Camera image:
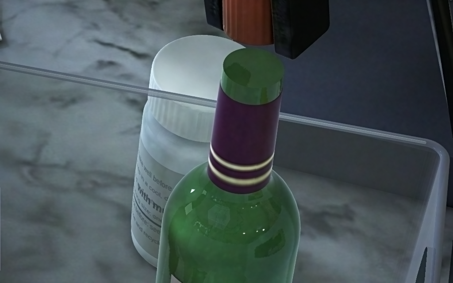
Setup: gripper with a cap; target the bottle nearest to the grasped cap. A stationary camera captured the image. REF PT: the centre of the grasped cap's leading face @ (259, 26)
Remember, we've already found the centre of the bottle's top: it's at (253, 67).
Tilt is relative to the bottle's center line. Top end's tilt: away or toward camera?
away
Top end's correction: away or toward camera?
toward
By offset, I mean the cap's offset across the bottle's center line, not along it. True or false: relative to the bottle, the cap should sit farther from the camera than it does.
True
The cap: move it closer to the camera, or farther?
Farther
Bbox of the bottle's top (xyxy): [223, 47, 284, 87]
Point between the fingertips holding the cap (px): (269, 26)
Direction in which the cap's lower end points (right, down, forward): [0.02, 0.81, 0.59]
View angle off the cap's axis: 58°
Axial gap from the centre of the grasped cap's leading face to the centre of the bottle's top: 19.5 mm
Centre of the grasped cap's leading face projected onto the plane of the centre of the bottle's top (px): (253, 71)
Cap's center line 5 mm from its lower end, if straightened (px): (261, 14)
